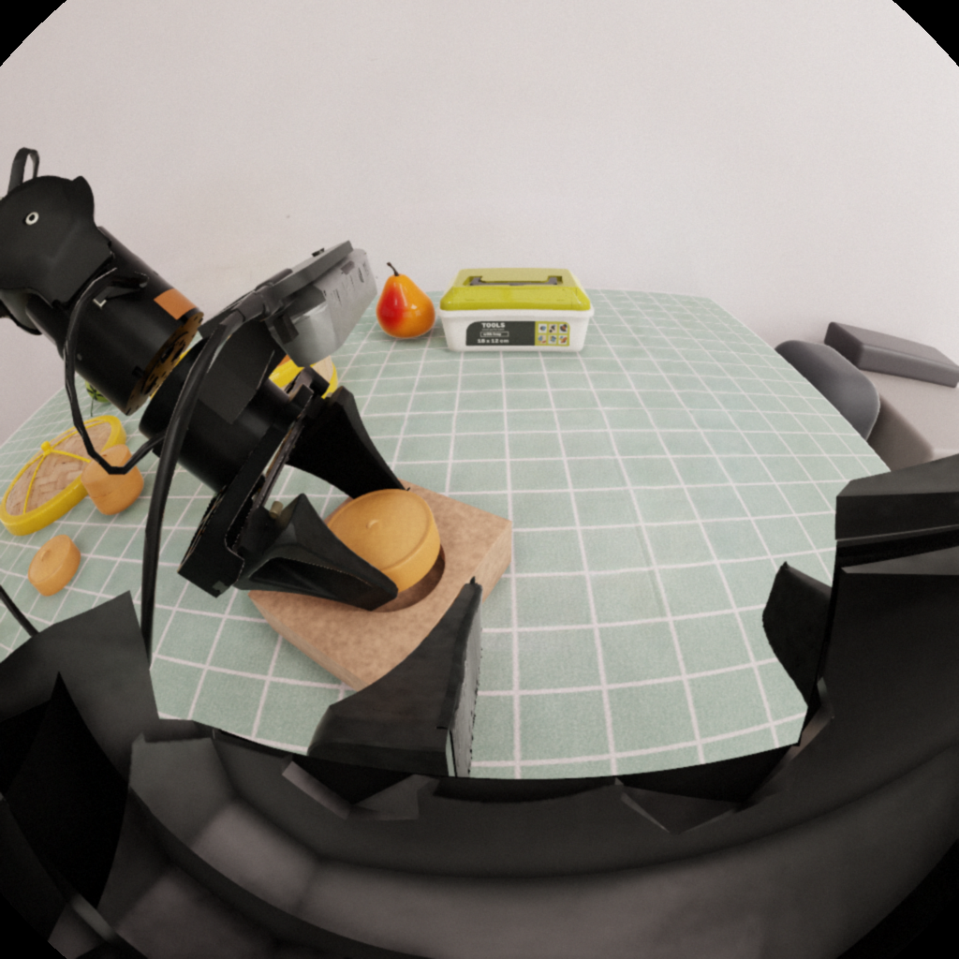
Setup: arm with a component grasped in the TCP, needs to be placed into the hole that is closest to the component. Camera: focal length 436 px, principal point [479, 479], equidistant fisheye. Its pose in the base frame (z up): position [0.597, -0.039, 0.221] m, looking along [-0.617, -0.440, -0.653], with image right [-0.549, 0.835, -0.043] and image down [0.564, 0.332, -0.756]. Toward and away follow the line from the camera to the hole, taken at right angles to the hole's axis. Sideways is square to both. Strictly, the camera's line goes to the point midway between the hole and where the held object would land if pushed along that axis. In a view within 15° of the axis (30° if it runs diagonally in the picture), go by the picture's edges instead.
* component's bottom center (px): [385, 550]
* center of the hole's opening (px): [388, 563]
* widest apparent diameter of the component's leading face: 112 px
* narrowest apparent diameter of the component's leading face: 81 px
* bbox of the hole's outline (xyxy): [333, 522, 445, 612]
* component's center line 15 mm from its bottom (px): [376, 532]
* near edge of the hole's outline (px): [402, 609]
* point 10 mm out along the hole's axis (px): [384, 552]
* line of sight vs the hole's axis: 40°
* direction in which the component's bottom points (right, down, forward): [0.16, 0.75, 0.65]
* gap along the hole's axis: 6.3 mm
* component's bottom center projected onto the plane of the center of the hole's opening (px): [387, 558]
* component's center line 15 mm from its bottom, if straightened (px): [379, 532]
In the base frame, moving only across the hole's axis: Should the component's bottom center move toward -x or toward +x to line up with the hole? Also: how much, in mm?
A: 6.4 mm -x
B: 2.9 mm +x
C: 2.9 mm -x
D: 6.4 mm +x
B
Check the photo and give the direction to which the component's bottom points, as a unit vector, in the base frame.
[-0.07, 0.10, -0.99]
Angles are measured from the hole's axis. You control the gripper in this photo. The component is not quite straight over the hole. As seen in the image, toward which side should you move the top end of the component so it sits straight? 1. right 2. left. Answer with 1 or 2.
1
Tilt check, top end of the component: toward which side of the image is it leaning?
Left
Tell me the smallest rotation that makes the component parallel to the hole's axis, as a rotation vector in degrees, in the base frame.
[-6, -4, 0]
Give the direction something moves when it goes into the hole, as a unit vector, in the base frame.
[0.00, 0.00, -1.00]
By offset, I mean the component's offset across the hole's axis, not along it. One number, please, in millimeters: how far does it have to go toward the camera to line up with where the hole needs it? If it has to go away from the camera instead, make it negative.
+4.2 mm
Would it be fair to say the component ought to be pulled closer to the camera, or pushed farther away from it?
pulled
